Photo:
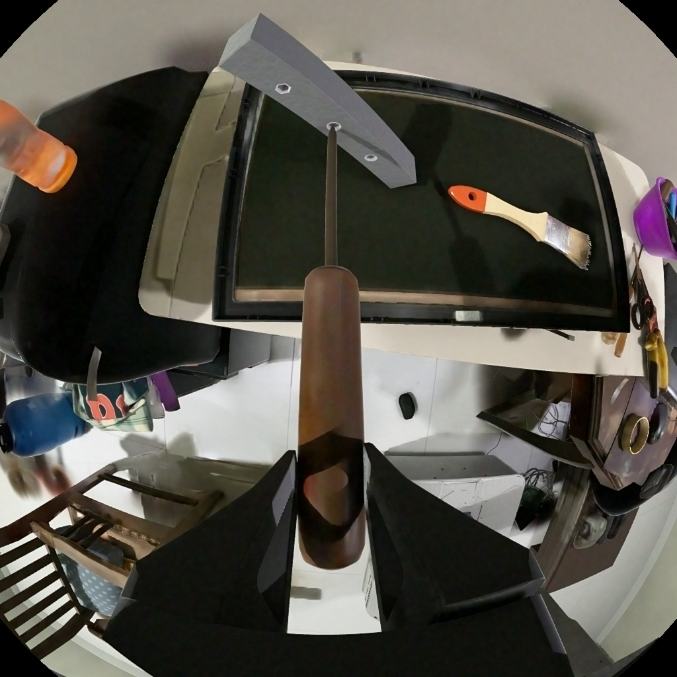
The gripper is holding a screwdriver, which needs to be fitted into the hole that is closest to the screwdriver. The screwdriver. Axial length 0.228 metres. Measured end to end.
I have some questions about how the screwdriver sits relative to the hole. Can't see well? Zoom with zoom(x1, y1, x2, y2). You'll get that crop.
zoom(280, 70, 380, 170)
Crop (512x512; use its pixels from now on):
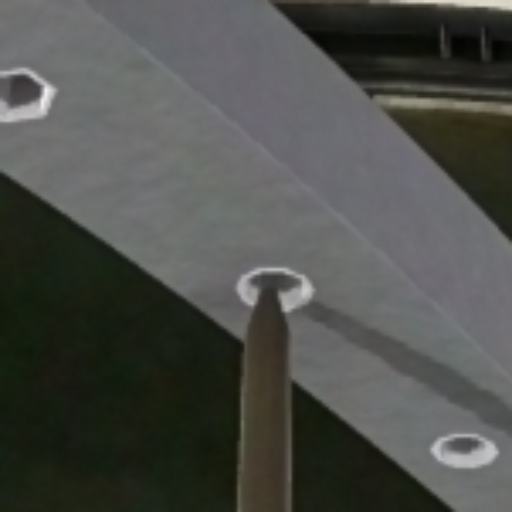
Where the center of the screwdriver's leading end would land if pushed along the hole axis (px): [268, 282]
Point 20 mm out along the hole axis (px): [270, 412]
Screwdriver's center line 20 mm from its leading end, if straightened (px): [263, 418]
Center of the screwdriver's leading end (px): [268, 293]
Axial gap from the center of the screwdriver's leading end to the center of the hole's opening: 2.0 mm
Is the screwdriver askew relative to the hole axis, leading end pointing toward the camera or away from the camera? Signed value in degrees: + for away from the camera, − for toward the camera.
15
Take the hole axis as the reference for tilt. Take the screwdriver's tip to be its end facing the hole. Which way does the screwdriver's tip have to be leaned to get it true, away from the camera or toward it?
Toward
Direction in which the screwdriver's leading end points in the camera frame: [0.00, -0.97, 0.26]
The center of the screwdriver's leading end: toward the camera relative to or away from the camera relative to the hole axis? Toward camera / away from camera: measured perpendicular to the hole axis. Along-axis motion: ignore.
Toward
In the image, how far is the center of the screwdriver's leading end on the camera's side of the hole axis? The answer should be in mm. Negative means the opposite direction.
1.5
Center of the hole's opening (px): [274, 289]
